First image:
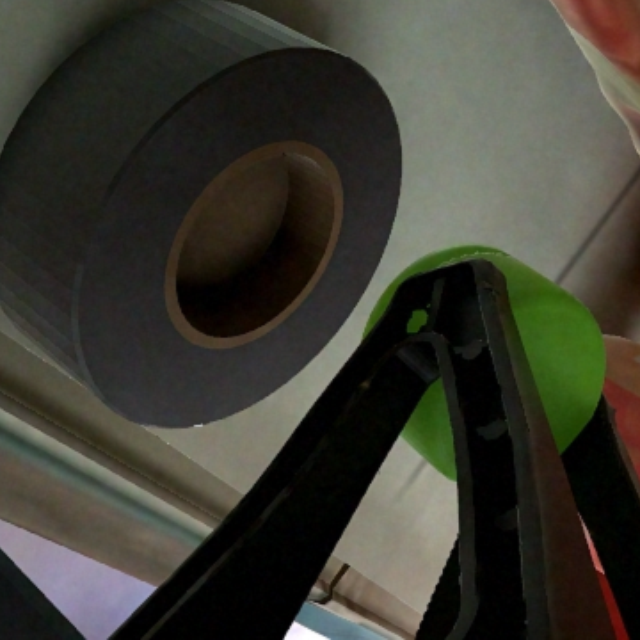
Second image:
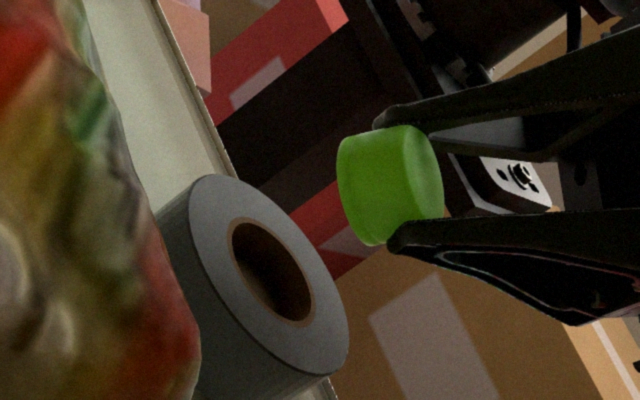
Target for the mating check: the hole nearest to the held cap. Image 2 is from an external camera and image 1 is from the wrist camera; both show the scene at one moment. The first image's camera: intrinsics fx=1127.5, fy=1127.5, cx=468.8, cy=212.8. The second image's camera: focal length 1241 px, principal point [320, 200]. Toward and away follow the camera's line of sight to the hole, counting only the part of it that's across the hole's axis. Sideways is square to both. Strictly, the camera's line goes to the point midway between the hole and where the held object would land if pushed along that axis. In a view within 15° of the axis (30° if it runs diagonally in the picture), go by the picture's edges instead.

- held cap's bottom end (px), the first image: [449, 338]
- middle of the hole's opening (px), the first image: [260, 247]
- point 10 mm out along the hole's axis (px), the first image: [302, 275]
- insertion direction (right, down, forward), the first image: [-0.75, -0.41, 0.51]
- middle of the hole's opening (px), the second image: [272, 271]
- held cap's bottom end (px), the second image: [359, 191]
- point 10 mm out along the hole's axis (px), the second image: [298, 252]
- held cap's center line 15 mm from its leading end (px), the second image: [411, 179]
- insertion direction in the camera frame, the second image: [-0.74, 0.55, 0.39]
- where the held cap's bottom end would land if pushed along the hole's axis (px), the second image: [260, 263]
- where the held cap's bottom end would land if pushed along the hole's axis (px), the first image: [282, 233]
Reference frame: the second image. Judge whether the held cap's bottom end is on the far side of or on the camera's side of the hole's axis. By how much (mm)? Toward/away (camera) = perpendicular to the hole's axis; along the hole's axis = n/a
camera's side, 2.9 mm
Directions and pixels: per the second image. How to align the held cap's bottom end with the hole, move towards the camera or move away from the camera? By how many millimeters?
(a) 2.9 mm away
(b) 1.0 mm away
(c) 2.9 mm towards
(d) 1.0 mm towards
a
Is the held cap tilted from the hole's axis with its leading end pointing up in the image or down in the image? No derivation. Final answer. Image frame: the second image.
up
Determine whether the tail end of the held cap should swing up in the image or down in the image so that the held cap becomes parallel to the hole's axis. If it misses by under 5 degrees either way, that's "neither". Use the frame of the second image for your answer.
up
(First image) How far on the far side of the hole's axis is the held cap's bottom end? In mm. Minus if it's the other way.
2.8
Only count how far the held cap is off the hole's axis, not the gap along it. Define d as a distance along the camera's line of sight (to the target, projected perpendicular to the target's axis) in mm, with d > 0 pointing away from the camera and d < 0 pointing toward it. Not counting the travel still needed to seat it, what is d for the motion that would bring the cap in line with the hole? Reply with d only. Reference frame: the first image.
-2.8
